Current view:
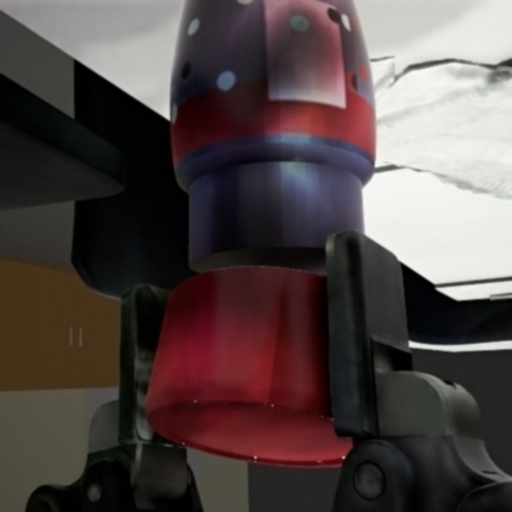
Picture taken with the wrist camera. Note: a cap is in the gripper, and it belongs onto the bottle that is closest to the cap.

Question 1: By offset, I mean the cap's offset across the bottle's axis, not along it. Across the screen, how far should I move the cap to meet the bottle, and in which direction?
1 mm to the right

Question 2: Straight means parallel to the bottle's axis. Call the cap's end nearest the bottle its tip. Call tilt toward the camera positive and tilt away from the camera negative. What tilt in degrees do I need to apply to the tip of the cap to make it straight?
+19°

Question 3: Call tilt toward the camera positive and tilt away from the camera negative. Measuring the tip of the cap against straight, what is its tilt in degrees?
-19°

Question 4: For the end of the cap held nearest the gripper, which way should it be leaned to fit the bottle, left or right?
right

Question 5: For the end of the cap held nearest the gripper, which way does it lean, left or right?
left
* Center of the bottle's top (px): (278, 266)
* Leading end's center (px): (275, 321)
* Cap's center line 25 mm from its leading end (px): (261, 429)
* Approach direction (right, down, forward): [-0.03, -0.98, 0.20]
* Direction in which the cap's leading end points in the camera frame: [0.13, -0.86, 0.50]
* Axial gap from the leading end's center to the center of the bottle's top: 13 mm
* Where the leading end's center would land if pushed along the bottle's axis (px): (273, 266)
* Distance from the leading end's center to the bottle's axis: 1 mm
